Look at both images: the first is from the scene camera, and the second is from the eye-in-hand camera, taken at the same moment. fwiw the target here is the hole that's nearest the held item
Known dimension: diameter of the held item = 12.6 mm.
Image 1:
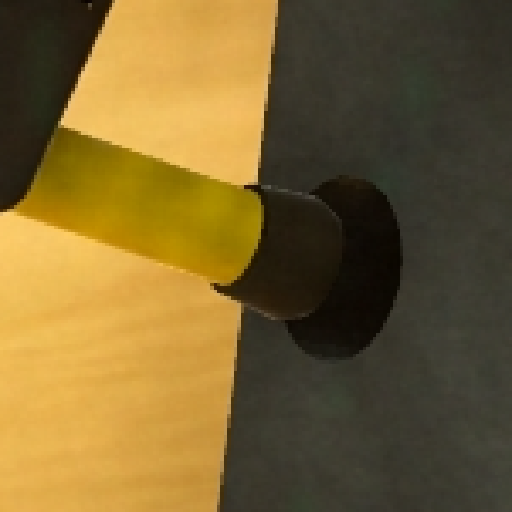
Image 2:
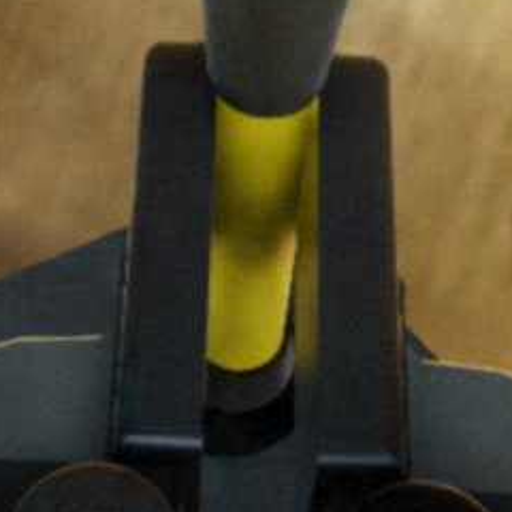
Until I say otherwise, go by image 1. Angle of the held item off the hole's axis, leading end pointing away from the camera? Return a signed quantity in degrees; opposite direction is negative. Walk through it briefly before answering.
Leading end at (312, 264)
20 mm back along its center line: (137, 204)
If it were straight, that would be at (151, 239)
The difference has a component of 24.6 px away from the camera
At about 6.38 px/mm, that's 24.6 / 6.38 = 3.9 mm
Its rear end leans asin(3.9 / 20) = 11° that way, so its leading end points toward the camera
Answer: -11
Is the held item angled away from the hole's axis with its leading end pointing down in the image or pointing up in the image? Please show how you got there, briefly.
Leading end at (312, 264)
20 mm back along its center line: (137, 204)
If it were straight, that would be at (151, 239)
The difference has a component of 32.8 px up in the image
At about 10.54 px/mm, that's 32.8 / 10.54 = 3.1 mm
Its rear end leans asin(3.1 / 20) = 9° that way, so its leading end points down in the image
Answer: Down
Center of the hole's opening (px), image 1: (338, 268)
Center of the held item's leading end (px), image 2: (234, 365)
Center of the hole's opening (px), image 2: (234, 380)
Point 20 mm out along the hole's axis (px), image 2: (199, 281)
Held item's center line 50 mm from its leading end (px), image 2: (262, 107)
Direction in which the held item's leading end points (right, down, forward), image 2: [-0.03, 0.60, 0.80]
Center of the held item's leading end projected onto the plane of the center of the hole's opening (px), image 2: (239, 379)
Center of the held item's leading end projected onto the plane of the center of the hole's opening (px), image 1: (335, 267)
